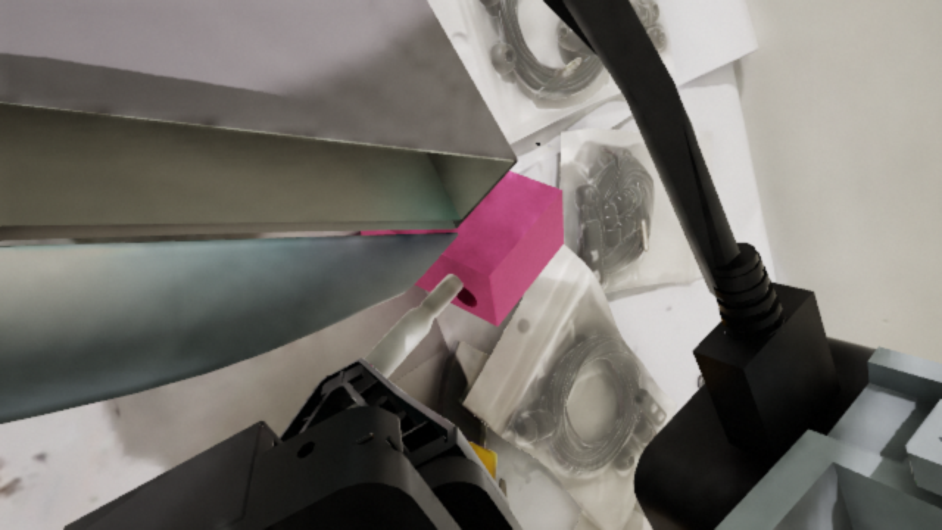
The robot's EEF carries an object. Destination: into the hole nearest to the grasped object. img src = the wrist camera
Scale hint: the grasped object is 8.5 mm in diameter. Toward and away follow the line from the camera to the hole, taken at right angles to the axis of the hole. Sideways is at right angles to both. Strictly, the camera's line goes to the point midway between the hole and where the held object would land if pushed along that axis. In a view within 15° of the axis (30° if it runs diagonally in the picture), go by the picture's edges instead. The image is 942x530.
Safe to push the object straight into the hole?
No. Move the object 5.4 mm right and 9.1 mm away from the camera. Then guide it straight in.
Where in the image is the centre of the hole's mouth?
(465, 296)
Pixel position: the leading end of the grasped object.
(455, 280)
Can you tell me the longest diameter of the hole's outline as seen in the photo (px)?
29 px
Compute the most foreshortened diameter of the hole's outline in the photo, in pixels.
13 px
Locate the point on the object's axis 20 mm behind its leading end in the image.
(414, 325)
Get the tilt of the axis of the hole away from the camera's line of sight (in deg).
64°
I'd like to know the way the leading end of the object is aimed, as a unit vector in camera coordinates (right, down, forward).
[0.58, -0.64, 0.50]
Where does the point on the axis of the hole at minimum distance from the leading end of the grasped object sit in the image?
(460, 301)
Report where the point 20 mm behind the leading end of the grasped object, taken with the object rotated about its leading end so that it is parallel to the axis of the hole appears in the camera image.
(415, 326)
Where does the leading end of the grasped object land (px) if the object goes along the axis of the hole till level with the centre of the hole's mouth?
(460, 275)
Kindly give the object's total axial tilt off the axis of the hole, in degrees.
2°
